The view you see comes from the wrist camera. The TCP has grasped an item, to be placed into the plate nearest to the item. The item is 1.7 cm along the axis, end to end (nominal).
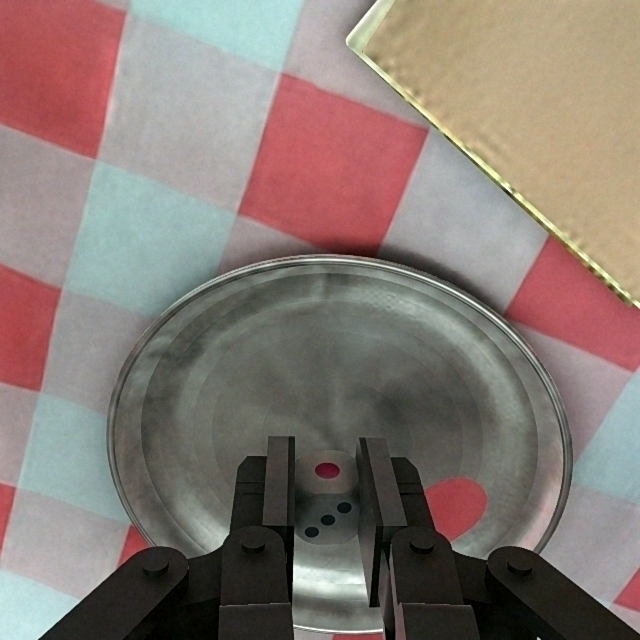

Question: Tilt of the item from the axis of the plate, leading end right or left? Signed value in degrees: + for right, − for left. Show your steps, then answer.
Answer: Leading end at (325, 475)
10 mm back along its center line: (326, 500)
If it were straight, that would be at (321, 499)
The difference has a component of 5.5 px right
At about 3.95 px/mm, that's 5.5 / 3.95 = 1.4 mm
Its tail end leans asin(1.4 / 10) = 8° that way, so its leading end points left
Answer: -8

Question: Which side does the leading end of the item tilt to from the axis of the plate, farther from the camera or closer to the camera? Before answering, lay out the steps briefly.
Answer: If it were straight, the item would be seen about 37° from end-on
It's seen about 40° from end-on
Its tail end leans 40 - 37 = 3° farther from the camera, so its leading end points closer to the camera
Answer: Closer

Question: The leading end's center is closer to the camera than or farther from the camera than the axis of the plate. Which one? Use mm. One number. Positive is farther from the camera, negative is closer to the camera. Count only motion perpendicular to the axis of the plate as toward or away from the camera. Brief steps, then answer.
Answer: Leading end at (325, 475), plate at (332, 471)
Gap along the axis ≈ 21.4 mm
Pushed straight in, it lands at (331, 430)
Its miss has a component of 40.1 px closer to the camera
Scale that way ≈ 2.81 px/mm
Offset = 40.1 / 2.81 = 14.3 mm
Answer: -14.3
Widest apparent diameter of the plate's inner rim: 444 px
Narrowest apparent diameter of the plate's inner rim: 361 px
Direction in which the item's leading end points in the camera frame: [-0.04, -0.47, 0.88]
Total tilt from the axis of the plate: 8°
